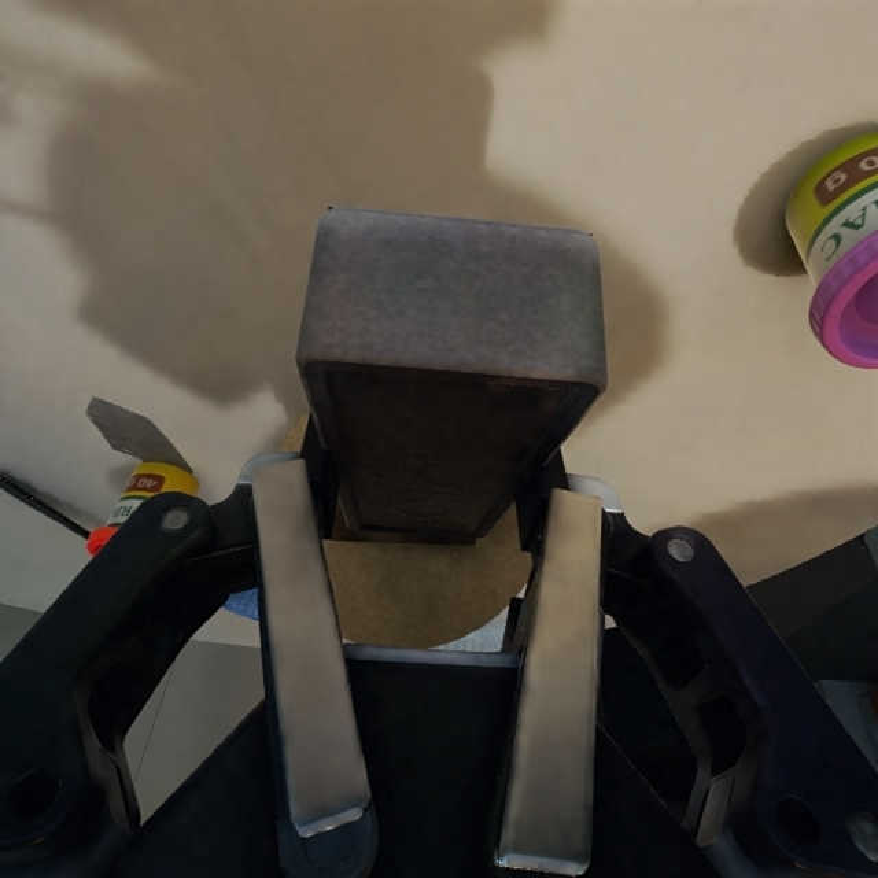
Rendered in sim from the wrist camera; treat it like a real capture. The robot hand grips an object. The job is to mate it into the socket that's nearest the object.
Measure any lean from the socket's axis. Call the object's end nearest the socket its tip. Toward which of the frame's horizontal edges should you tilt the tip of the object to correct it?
Toward the top edge
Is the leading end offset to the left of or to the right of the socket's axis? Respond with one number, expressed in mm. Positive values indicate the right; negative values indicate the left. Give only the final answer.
6.6
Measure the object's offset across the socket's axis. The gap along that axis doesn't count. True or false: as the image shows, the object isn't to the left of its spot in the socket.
True
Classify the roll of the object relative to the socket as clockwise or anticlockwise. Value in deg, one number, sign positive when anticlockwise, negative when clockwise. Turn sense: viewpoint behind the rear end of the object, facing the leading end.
-0.3
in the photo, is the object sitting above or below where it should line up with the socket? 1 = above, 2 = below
2
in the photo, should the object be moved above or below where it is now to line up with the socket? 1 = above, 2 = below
1
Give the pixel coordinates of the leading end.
(419, 495)
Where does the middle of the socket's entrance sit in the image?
(403, 496)
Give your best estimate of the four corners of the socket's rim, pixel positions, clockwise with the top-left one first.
(337, 450), (478, 452), (476, 545), (327, 540)
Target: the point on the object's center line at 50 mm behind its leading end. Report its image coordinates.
(428, 448)
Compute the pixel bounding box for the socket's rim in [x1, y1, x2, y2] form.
[327, 450, 478, 545]
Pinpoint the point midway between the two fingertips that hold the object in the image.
(432, 402)
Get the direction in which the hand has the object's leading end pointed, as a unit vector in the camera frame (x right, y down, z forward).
[-0.09, 0.36, 0.93]
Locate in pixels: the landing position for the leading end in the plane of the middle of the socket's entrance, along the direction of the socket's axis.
(421, 498)
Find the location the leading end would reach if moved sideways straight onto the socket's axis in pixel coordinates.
(401, 493)
